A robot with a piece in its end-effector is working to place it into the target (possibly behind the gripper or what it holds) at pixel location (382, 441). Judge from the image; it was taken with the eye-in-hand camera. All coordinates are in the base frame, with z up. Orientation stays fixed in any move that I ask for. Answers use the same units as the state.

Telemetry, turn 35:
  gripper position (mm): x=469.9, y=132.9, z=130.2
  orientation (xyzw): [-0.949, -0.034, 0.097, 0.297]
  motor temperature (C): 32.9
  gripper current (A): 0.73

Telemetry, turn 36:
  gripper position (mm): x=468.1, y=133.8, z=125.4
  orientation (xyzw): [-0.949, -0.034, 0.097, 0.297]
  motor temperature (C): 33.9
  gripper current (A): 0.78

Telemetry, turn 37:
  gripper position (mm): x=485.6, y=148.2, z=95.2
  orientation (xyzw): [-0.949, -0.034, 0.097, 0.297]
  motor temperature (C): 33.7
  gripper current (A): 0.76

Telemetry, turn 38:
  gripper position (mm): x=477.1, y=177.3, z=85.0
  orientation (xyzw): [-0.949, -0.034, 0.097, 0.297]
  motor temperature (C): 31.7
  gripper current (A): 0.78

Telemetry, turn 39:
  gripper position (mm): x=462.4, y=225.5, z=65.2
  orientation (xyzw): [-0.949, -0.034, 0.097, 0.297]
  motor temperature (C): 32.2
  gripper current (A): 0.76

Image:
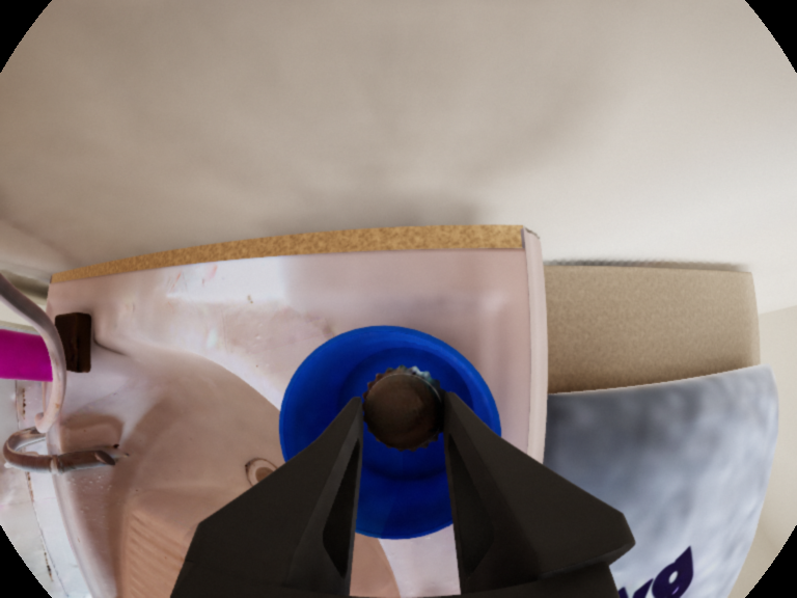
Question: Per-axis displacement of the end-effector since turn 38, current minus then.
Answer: x=-14.7, y=48.2, z=-19.8
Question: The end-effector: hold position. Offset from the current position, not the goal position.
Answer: x=0.0, y=0.0, z=0.0
